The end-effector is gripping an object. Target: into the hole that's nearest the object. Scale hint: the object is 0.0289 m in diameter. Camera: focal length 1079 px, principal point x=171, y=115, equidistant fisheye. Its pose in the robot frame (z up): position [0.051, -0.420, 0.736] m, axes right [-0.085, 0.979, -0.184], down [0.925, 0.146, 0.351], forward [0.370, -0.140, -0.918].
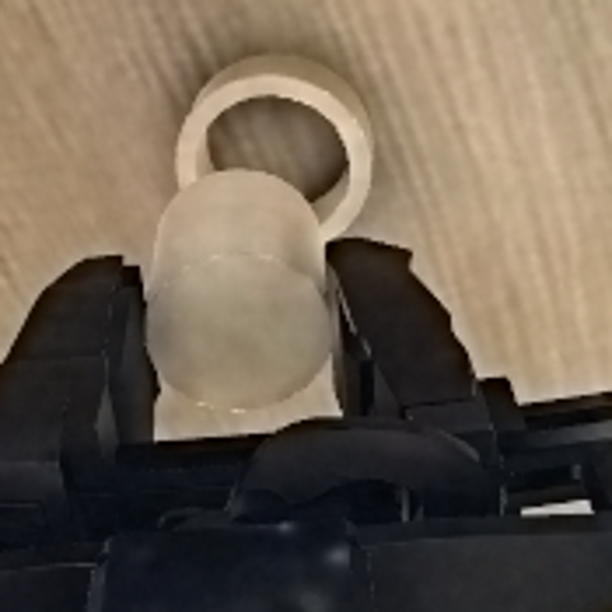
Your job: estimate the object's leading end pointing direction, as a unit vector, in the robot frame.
[0.01, -0.13, -0.99]
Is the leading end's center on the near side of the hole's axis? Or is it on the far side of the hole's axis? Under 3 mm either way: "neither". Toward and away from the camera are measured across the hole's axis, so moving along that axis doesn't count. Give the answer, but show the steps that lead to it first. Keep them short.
Leading end at x=238, y=244, hole at x=272, y=169
Gap along the axis ≈ 36.8 mm
Pushed straight in, it lands at x=261, y=162
Its miss has a component of 4.6 px to the near side
Scale that way ≈ 4.43 px/mm
Offset = 4.6 / 4.43 = 1.0 mm
Answer: neither
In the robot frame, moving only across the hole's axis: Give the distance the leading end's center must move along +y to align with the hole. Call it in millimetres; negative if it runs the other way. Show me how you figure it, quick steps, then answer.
Move right ≈ 2.5 mm, along [0.11, 0.99, 0.00]
Move to the far side ≈ 1.0 mm, along [0.99, -0.11, 0.00]
y: 2.5 × 0.99 + 1.0 × -0.11 = 2.4 mm
Answer: +2.4
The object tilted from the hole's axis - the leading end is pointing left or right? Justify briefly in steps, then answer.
Leading end at x=238, y=244
30 mm back along its center line: x=239, y=336
If it were straight, that would be at x=213, y=334
The difference has a component of 25.7 px right
At about 6.64 px/mm, that's 25.7 / 6.64 = 3.9 mm
Its rear end leans asin(3.9 / 30) = 7° that way, so its leading end points left
Answer: left
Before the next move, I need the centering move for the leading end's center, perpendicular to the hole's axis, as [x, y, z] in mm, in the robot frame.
[1.3, 2.4, 0.0]
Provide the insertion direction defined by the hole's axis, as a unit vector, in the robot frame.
[0.00, 0.00, -1.00]
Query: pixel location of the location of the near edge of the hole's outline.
x=290, y=98
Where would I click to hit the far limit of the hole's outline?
x=254, y=236
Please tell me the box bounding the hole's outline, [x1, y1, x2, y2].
[195, 96, 349, 238]
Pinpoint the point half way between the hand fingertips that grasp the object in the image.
x=239, y=309
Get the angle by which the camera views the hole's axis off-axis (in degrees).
24°
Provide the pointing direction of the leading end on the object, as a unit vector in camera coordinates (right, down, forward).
[0.05, -0.36, 0.93]
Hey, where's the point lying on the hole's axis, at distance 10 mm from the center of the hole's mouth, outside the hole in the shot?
x=267, y=189
